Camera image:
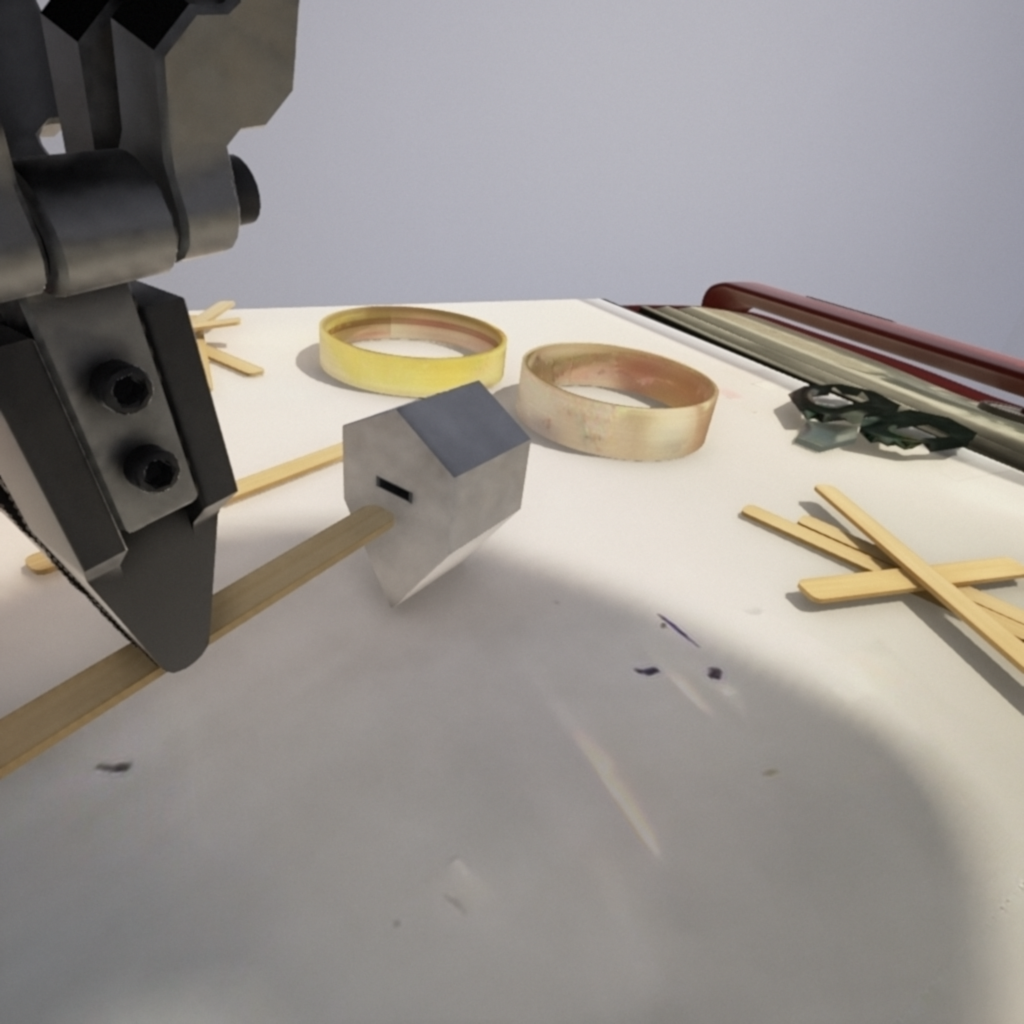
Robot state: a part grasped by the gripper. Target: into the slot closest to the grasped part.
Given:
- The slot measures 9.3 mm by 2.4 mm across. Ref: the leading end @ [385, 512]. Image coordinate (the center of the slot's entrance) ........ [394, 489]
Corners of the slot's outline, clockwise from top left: [379, 477], [409, 492], [408, 501], [379, 486]
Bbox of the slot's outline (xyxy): [379, 477, 409, 501]
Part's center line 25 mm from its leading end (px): [292, 569]
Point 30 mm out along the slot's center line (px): [285, 541]
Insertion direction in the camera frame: [0.57, -0.36, 0.74]
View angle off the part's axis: 55°
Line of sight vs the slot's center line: 51°
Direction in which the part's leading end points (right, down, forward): [0.57, -0.44, 0.69]
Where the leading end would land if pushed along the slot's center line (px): [409, 499]

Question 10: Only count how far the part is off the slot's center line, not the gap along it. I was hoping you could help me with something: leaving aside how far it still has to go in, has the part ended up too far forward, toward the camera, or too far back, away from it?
forward

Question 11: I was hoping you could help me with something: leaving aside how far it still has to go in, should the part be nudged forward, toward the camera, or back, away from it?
back

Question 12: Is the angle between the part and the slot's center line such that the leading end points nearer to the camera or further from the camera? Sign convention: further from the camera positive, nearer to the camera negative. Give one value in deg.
-3

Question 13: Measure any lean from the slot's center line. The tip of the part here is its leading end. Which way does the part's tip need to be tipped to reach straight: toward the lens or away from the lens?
Away from the lens, by 3°.

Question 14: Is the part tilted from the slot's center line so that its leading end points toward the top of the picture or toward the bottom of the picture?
Up

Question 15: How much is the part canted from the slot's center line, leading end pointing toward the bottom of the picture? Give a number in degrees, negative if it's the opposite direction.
-4

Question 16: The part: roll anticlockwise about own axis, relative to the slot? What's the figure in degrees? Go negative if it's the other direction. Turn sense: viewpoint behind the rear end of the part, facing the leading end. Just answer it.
+2
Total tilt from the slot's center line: 5°
